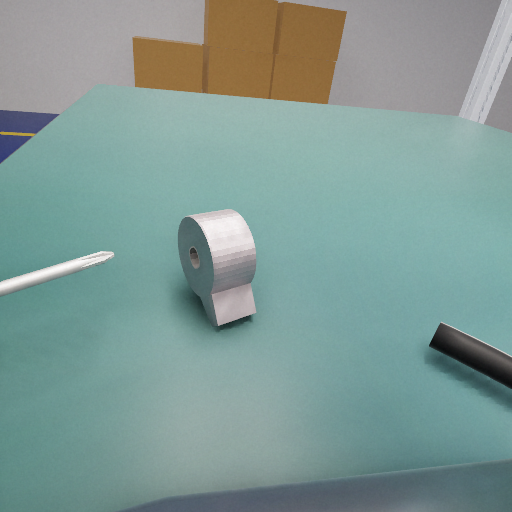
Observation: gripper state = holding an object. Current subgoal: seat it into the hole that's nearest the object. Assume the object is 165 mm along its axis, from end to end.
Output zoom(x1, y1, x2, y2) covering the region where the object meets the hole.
zoom(0, 100, 230, 330)
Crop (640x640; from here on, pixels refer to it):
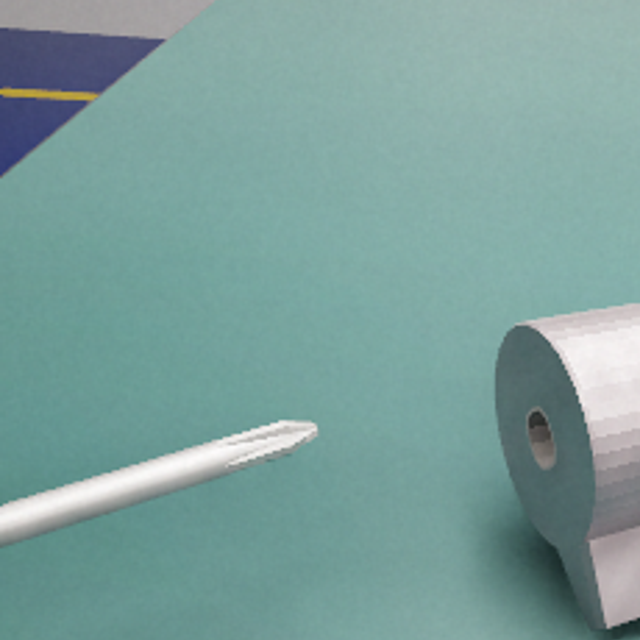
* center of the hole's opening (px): [540, 438]
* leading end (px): [315, 428]
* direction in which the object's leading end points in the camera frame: [0.77, -0.31, 0.56]
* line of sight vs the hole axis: 68 deg
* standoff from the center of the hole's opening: 30 mm
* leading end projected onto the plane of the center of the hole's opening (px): [546, 383]
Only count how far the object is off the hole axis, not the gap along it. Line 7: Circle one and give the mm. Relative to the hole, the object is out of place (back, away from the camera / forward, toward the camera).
Forward, toward the camera, 6 mm
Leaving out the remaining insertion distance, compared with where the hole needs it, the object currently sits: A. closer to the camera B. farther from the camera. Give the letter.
A
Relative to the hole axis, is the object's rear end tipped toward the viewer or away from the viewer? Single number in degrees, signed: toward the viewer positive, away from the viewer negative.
3
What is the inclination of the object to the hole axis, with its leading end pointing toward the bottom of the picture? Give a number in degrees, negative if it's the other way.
-6
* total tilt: 7 deg
